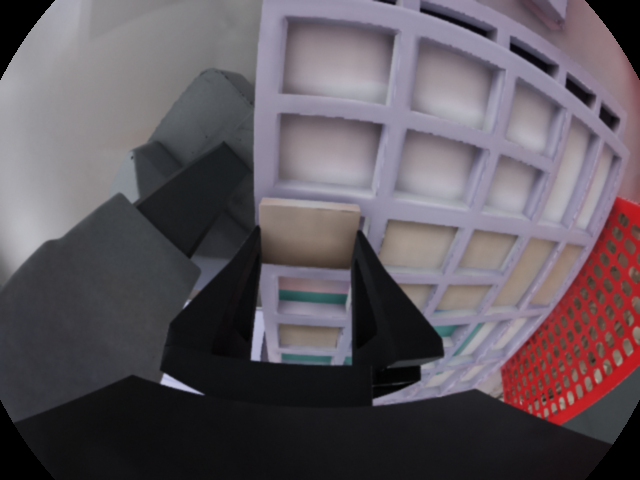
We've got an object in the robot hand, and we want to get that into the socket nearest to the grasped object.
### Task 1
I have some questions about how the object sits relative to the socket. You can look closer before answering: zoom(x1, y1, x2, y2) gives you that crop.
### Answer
zoom(170, 70, 420, 320)
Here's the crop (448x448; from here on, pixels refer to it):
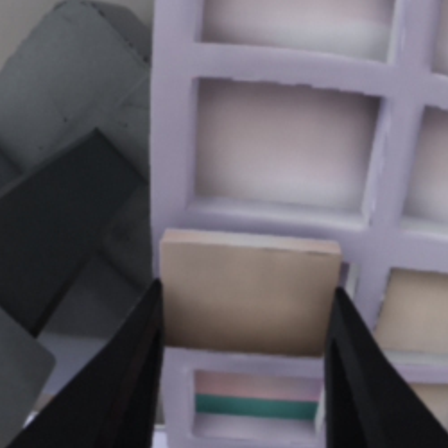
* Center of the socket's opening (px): [268, 309]
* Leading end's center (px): [248, 288]
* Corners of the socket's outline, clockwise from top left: [185, 249], [361, 264], [338, 360], [187, 349]
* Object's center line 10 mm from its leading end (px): [246, 304]
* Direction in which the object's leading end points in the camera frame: [-0.01, -0.51, 0.86]
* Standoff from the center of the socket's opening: 3.9 mm
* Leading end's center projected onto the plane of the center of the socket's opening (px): [248, 281]
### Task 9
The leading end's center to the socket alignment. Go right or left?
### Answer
Right
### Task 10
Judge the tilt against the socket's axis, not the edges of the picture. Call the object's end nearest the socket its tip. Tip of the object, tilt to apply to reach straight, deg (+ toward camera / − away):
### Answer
2.8°
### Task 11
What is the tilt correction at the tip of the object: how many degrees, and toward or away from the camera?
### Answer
2.8° toward the camera
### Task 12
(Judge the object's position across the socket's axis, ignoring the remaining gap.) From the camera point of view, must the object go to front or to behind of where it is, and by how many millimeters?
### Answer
To behind, 10.7 mm
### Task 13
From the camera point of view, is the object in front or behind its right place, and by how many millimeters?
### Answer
In front, 10.7 mm
